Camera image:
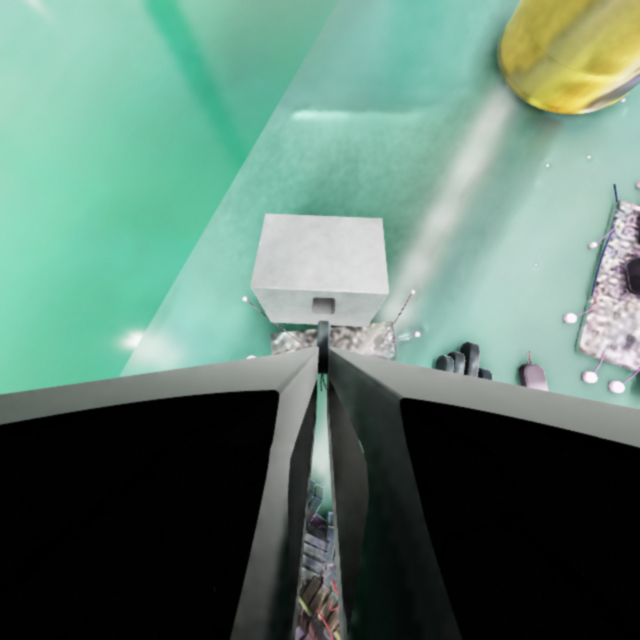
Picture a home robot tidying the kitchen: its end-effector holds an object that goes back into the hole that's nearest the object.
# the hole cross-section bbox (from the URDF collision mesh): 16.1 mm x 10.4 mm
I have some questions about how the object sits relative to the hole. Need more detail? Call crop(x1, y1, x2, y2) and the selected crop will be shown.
crop(230, 280, 380, 430)
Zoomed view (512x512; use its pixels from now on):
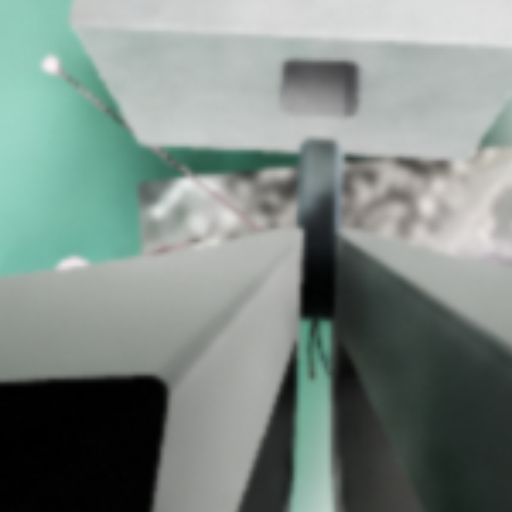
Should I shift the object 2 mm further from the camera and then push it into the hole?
Not yet. Tilt the object's rear end 17.0° nearer to the camera, pivoting on its leading end. Then make that move, and slide it straight in.
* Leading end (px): [321, 138]
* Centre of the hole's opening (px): [319, 91]
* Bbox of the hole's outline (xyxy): [277, 59, 364, 117]
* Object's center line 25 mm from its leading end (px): [314, 348]
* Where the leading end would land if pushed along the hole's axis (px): [323, 84]
